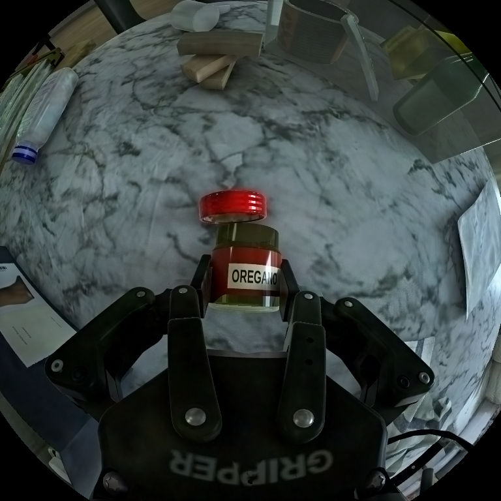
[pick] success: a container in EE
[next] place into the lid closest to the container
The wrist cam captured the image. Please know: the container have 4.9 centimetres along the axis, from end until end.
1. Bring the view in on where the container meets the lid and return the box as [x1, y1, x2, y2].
[170, 190, 340, 360]
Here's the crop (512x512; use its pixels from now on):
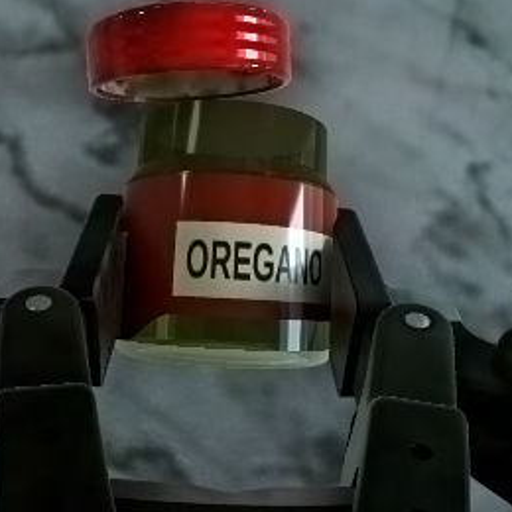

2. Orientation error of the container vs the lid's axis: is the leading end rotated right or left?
Right

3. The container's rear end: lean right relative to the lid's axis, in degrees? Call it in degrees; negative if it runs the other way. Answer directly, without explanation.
-6.1

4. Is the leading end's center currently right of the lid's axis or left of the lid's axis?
Right

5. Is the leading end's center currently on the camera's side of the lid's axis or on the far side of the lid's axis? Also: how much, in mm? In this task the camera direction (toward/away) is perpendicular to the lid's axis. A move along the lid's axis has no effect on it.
Hard to tell from this view: somewhere between 4.0 mm to the camera's side and 7.0 mm to the far side. I'd look again from closer, or from another side.

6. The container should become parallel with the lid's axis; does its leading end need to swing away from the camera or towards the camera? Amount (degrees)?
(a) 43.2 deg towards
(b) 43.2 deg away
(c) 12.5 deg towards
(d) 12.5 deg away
c

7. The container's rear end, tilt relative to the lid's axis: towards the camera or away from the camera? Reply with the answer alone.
Towards
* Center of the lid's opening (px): (189, 87)
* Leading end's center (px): (233, 131)
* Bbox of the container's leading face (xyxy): [141, 98, 326, 156]
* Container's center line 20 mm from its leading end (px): (229, 223)
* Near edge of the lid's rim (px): (185, 69)
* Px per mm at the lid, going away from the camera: 0.8
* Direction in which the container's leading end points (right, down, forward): [0.04, -0.97, 0.23]
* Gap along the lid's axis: 10.1 mm
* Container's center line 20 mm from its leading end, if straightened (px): (239, 224)
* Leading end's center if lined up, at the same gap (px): (192, 133)
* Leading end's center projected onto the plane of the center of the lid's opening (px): (231, 85)
